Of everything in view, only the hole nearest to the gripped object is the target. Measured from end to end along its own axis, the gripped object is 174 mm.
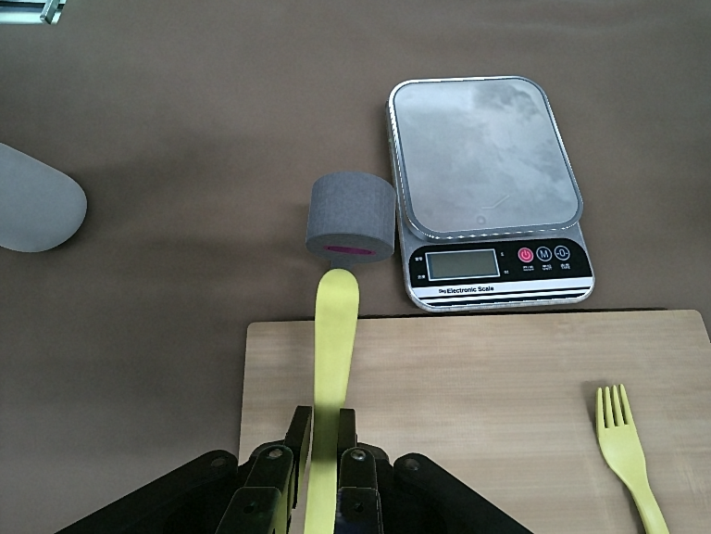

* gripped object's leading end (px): (340, 269)
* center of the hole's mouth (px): (349, 250)
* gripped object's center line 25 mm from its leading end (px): (336, 313)
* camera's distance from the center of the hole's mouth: 17.8 cm
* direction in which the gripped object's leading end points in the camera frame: [0.07, -0.95, 0.30]
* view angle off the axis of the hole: 71°
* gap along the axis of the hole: 12.1 mm
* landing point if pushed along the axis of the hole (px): (342, 248)
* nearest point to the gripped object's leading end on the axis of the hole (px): (348, 270)
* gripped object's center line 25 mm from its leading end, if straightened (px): (336, 313)
